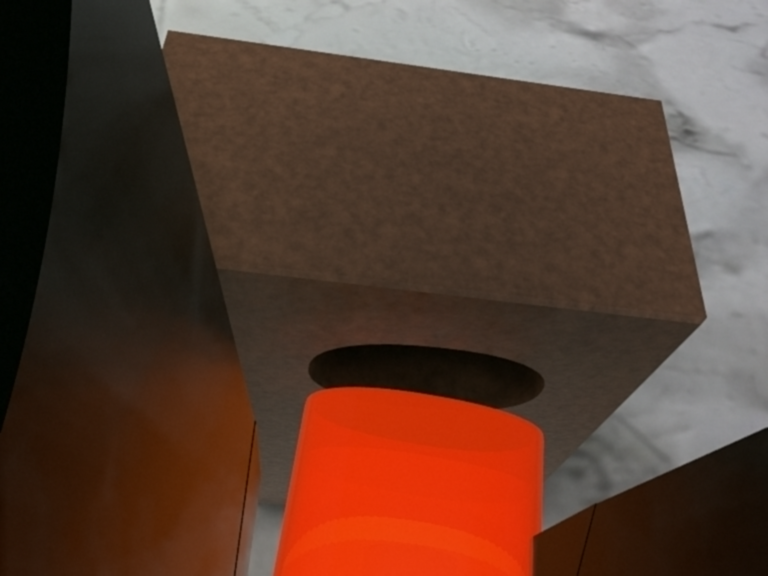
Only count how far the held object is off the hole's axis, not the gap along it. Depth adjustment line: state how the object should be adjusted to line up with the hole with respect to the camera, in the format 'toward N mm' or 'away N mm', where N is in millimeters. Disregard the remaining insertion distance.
away 3 mm
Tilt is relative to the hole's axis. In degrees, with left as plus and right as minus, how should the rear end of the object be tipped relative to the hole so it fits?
-5°
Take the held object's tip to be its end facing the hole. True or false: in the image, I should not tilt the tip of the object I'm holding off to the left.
False
